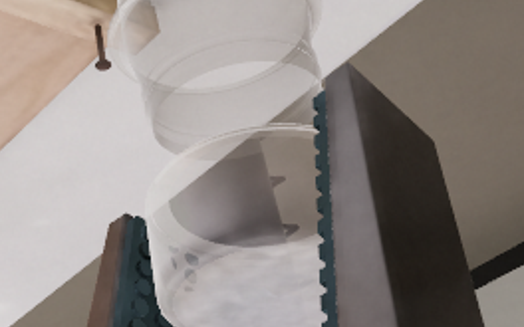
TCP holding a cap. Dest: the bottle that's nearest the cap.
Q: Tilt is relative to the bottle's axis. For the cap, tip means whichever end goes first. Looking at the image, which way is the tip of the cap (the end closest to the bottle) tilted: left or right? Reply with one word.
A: right
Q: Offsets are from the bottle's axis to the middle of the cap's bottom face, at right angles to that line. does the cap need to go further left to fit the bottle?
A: yes
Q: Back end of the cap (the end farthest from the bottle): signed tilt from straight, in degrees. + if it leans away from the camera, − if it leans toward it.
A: -8°
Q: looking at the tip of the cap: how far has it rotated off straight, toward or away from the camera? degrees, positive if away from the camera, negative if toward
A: +8°
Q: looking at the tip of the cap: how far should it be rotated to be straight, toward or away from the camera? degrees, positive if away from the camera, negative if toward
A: -8°
